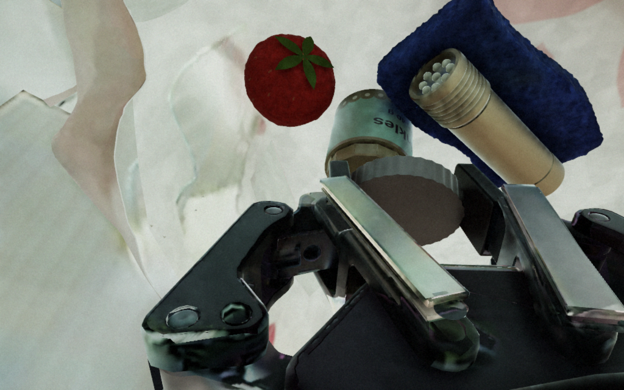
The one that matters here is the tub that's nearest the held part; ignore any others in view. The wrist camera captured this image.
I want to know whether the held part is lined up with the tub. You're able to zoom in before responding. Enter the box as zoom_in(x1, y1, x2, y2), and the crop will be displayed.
zoom_in(250, 10, 520, 280)
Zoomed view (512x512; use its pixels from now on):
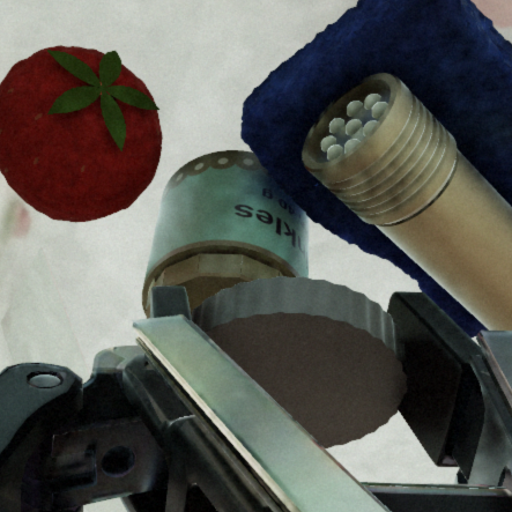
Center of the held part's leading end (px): x=286, y=354
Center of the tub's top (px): x=220, y=327
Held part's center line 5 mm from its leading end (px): x=286, y=372
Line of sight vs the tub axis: 49°
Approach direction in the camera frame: [0.17, -0.77, 0.62]
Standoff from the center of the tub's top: 29.8 mm
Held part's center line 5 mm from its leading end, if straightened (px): x=286, y=372
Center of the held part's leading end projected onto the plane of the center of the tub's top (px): x=290, y=260
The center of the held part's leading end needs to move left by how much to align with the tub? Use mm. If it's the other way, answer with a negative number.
16.5
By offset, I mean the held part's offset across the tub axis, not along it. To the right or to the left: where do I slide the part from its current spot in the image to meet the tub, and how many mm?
To the left, 16.5 mm
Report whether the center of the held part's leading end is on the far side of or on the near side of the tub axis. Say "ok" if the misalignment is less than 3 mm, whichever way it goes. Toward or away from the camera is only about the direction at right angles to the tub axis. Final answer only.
Near side
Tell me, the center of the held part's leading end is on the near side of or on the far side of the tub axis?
Near side
